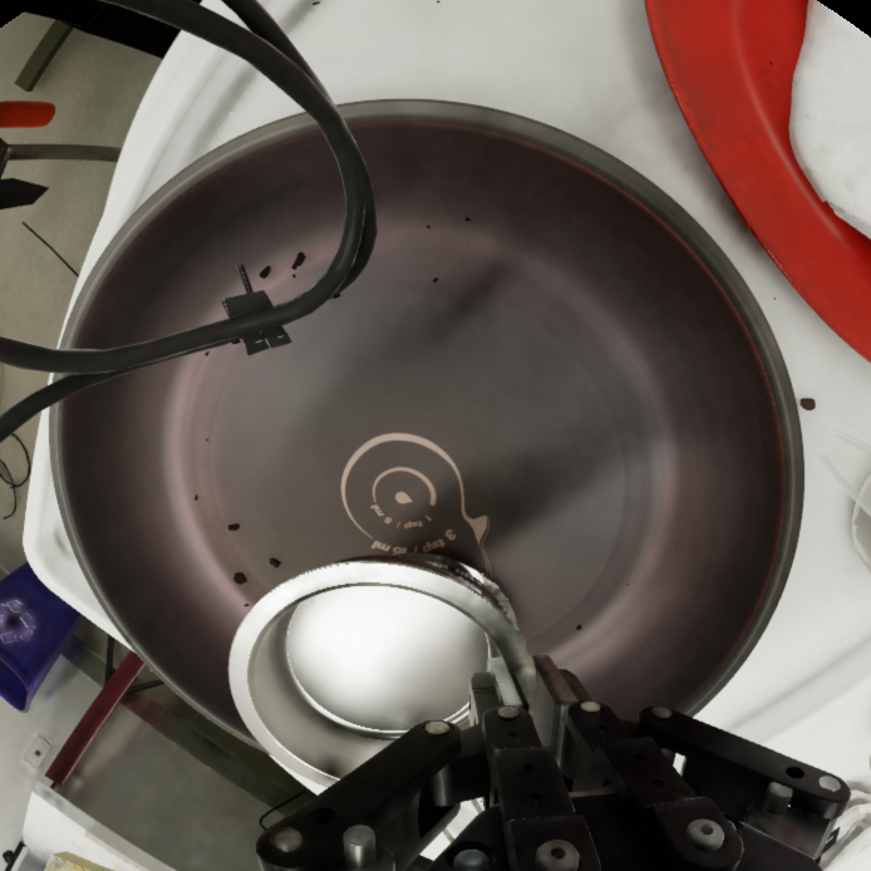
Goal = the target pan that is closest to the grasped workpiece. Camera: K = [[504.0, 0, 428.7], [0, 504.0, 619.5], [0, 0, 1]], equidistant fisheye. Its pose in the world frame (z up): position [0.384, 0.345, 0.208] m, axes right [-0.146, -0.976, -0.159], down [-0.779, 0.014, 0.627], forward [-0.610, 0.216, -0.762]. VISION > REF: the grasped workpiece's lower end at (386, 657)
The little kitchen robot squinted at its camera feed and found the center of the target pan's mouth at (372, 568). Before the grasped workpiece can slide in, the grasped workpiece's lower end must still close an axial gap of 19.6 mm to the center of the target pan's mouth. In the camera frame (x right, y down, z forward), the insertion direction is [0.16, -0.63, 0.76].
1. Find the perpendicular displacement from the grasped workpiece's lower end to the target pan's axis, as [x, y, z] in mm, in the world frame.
[25.7, 4.4, 0.0]
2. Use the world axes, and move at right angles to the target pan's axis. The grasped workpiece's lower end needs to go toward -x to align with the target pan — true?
No
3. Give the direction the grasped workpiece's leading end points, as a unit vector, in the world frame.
[-0.10, 0.15, -0.98]
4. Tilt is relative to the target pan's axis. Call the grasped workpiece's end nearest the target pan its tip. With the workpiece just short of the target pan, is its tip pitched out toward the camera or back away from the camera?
Back away from the camera
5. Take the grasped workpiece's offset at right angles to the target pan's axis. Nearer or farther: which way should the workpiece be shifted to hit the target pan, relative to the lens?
Nearer
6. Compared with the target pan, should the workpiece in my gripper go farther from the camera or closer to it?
It should go closer to the camera.
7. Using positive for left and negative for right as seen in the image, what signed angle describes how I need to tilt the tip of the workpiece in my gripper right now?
-5°
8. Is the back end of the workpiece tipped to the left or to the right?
right
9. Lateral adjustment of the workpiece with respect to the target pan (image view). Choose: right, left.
Left
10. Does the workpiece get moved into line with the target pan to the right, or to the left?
left
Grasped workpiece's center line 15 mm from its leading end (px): (382, 684)
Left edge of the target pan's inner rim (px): (56, 452)
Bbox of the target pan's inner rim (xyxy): [58, 118, 788, 794]
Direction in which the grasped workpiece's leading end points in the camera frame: [0.03, -0.54, 0.84]
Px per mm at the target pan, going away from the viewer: 2.2
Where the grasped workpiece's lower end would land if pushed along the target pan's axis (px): (397, 623)
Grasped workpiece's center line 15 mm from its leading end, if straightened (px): (376, 687)
